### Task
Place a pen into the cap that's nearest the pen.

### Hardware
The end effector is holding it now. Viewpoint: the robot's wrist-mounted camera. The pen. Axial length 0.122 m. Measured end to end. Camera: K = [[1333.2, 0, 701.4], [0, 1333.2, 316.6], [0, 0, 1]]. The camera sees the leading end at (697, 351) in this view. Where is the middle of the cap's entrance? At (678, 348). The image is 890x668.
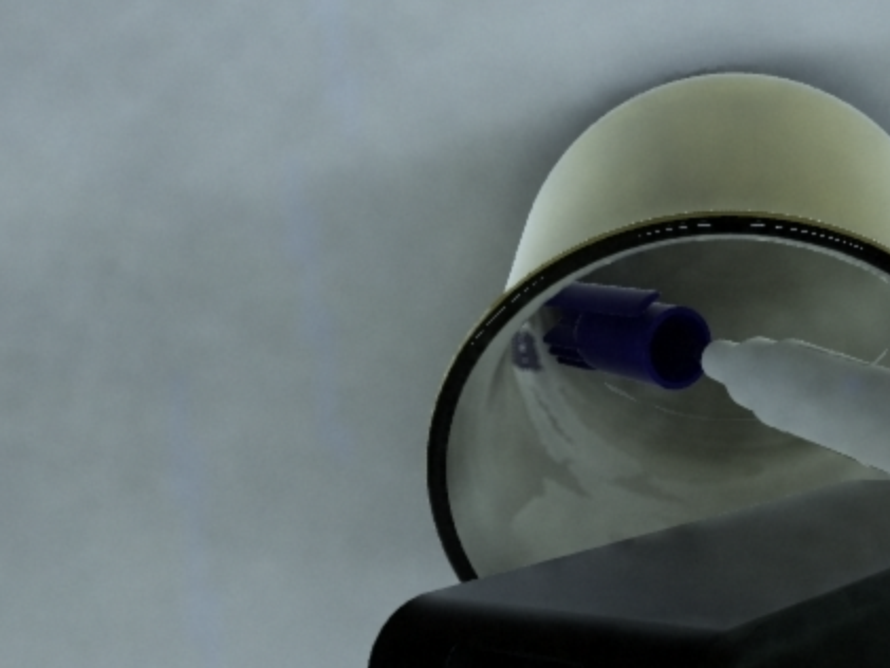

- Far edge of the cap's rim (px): (706, 353)
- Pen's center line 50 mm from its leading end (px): (865, 412)
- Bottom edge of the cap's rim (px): (672, 383)
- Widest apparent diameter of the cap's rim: 70 px
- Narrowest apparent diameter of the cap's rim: 56 px
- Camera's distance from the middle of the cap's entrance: 25.0 cm
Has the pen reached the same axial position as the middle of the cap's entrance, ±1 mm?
No
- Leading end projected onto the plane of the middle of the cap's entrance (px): (679, 348)
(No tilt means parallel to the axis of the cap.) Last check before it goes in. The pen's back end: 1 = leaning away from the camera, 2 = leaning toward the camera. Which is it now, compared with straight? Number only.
2
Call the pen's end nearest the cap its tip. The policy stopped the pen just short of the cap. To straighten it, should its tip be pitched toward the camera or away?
Its tip should be pitched toward the camera.
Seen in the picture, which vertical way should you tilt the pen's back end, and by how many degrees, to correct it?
Up, 5°
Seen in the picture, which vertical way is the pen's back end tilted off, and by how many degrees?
Down, 5°
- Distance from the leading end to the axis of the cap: 0.2 mm
